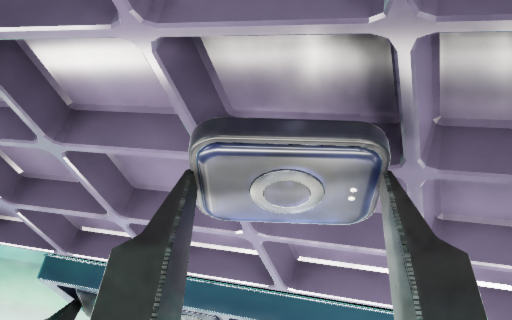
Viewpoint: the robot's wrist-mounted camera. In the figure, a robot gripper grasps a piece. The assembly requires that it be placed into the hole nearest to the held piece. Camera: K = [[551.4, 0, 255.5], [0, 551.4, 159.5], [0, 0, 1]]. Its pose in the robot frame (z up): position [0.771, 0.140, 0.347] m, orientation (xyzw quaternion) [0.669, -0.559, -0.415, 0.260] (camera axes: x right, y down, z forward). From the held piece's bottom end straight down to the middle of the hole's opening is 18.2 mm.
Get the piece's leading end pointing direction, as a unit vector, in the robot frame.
[-0.11, 0.22, -0.97]

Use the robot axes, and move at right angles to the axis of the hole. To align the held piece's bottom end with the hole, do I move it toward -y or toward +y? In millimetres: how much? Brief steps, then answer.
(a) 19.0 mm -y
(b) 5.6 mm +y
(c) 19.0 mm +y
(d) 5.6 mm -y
Move to the right ≈ -5.6 mm, along [-0.09, -1.00, 0.00]
Move further from the camera ≈ 0.4 mm, along [-1.00, 0.09, 0.00]
y: -5.6 × -1.0 + 0.4 × 0.09 = 5.6 mm
Answer: b

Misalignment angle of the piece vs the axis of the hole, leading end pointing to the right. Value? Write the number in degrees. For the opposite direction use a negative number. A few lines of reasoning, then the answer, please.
Leading end at (287, 162)
10 mm back along its center line: (286, 192)
If it were straight, that would be at (278, 193)
The difference has a component of 7.7 px to the right
At about 3.75 px/mm, that's 7.7 / 3.75 = 2.1 mm
Its back end leans asin(2.1 / 10) = 12° that way, so its leading end points to the left
Answer: -12

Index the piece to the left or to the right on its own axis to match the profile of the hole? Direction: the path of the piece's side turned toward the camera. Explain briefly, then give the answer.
Across its leading end, its midline runs from (195, 159) to (379, 165)
Matched to the hole, that would run from (200, 173) to (380, 151)
So it's rolled about 15° to the right
Answer: Left

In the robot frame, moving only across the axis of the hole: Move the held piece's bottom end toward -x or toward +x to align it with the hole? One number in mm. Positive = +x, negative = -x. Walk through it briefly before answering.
Move to the right ≈ -5.6 mm, along [-0.09, -1.00, 0.00]
Move further from the camera ≈ 0.4 mm, along [-1.00, 0.09, 0.00]
x: -5.6 × -0.09 + 0.4 × -1.0 = 0.1 mm
Answer: +0.1

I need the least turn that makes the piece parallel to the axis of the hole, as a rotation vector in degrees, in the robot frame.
[-13, -6, 0]

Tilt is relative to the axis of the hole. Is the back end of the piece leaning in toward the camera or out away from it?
toward

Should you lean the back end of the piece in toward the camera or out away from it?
away

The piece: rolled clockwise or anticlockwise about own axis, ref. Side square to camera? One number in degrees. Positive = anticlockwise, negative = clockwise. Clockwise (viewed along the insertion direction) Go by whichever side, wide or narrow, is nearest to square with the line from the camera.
-2

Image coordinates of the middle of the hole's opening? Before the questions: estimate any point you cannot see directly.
(283, 107)

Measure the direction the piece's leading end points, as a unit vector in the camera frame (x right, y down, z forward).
[0.04, -0.78, 0.62]

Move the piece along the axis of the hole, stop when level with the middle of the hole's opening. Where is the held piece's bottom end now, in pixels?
(301, 112)
